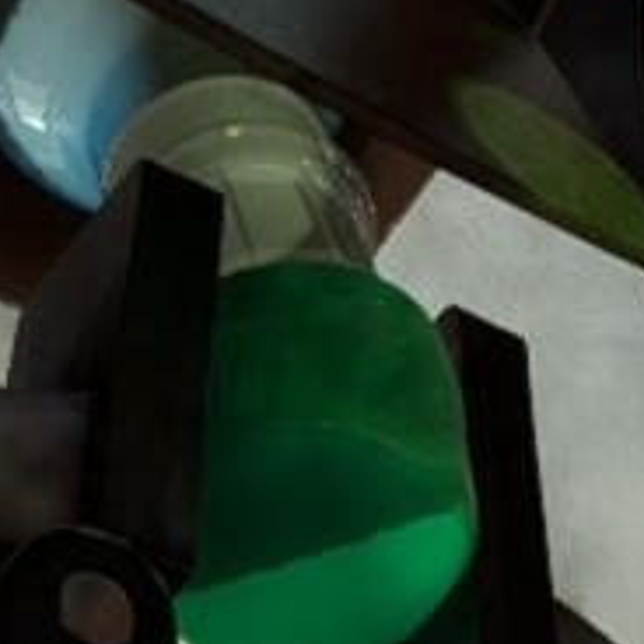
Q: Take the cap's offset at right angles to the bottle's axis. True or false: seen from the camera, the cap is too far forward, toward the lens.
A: True

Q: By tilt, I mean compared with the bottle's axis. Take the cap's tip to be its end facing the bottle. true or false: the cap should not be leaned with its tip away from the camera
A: false

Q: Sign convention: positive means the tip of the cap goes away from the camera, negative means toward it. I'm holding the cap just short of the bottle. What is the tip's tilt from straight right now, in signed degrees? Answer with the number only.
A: -4.3

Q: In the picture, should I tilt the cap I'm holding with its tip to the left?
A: Yes
